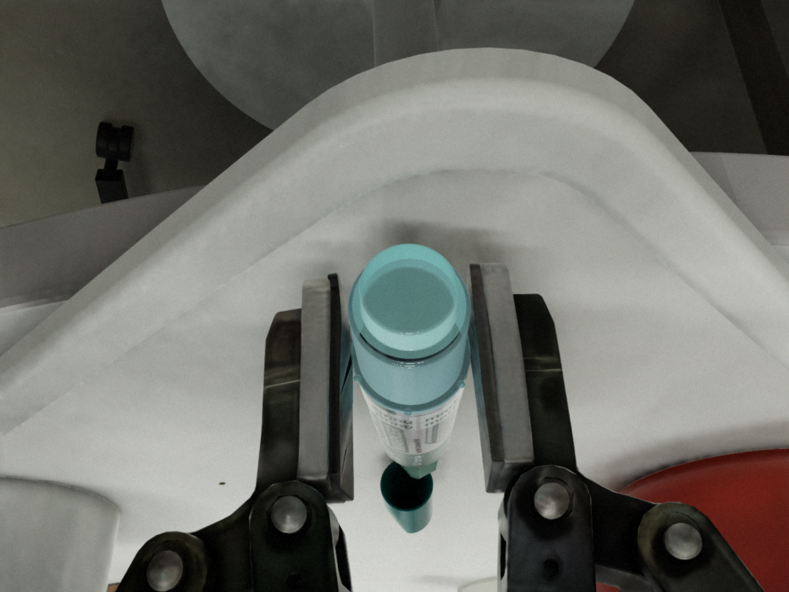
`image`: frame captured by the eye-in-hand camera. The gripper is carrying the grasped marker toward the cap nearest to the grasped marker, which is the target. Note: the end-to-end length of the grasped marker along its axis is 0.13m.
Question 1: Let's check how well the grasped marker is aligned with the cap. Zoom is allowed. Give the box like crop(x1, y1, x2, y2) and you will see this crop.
crop(290, 360, 510, 580)
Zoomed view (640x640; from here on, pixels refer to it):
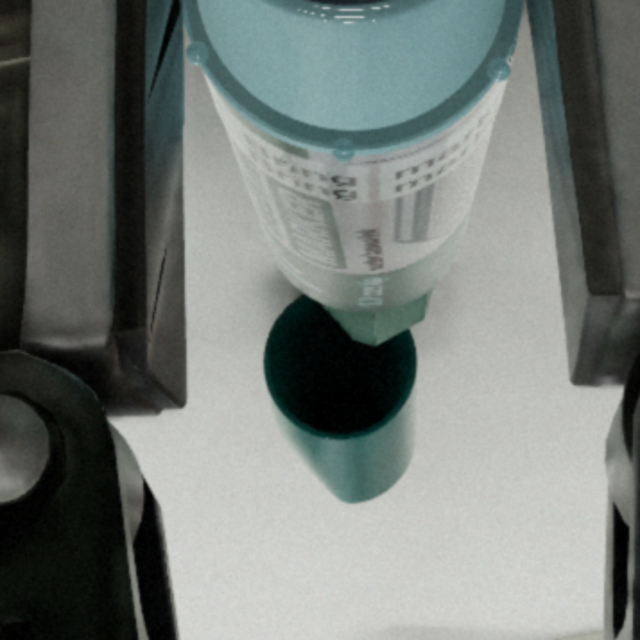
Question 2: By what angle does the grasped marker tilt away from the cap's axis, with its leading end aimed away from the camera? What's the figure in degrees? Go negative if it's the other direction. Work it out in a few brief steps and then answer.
Leading end at (367, 272)
50 mm back along its center line: (361, 159)
If it were straight, that would be at (357, 78)
The difference has a component of 78.7 px nearer to the camera
At about 10.49 px/mm, that's 78.7 / 10.49 = 7.5 mm
Its rear end leans asin(7.5 / 50) = 9° that way, so its leading end points further from the camera
Answer: 9
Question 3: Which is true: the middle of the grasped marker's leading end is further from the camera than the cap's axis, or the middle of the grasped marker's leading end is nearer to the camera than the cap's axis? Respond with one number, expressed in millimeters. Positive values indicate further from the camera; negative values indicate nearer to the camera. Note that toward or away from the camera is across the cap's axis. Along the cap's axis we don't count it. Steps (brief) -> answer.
Leading end at (367, 272), cap at (341, 360)
Gap along the axis ≈ 20.3 mm
Pushed straight in, it lands at (370, 333)
Its miss has a component of 25.2 px further from the camera
Scale that way ≈ 8.44 px/mm
Offset = 25.2 / 8.44 = 3.0 mm
Answer: 3.0
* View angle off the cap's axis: 18°
